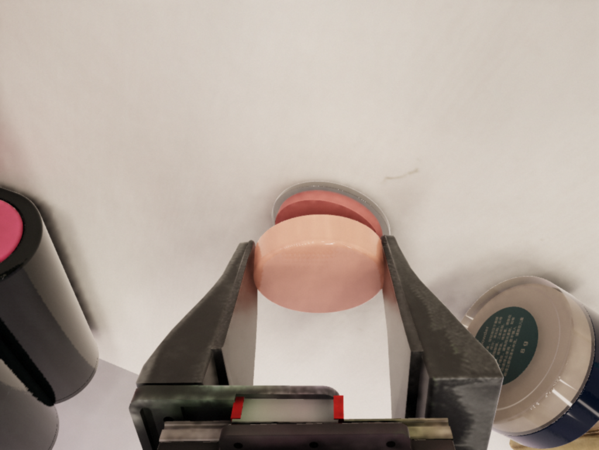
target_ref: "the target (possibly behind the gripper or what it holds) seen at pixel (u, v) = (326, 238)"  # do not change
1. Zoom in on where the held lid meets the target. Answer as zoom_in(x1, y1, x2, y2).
zoom_in(220, 140, 400, 320)
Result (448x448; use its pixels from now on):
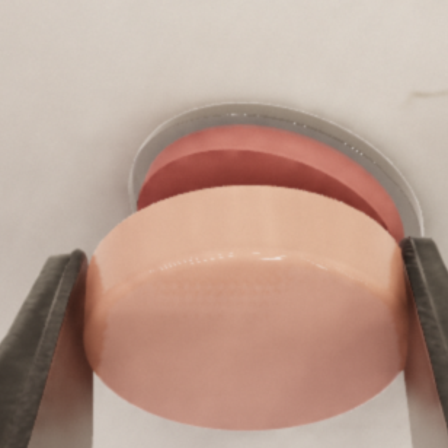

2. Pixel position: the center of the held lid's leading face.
x=246, y=287

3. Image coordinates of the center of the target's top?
x=264, y=244

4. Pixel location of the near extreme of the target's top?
x=291, y=158

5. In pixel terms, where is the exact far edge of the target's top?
x=241, y=316

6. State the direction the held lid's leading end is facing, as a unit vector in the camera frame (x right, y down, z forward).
[0.01, -0.78, 0.63]

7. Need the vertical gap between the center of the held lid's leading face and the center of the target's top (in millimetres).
10 mm

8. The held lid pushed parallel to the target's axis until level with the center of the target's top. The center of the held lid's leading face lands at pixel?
x=260, y=245

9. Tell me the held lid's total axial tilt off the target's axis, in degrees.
15°
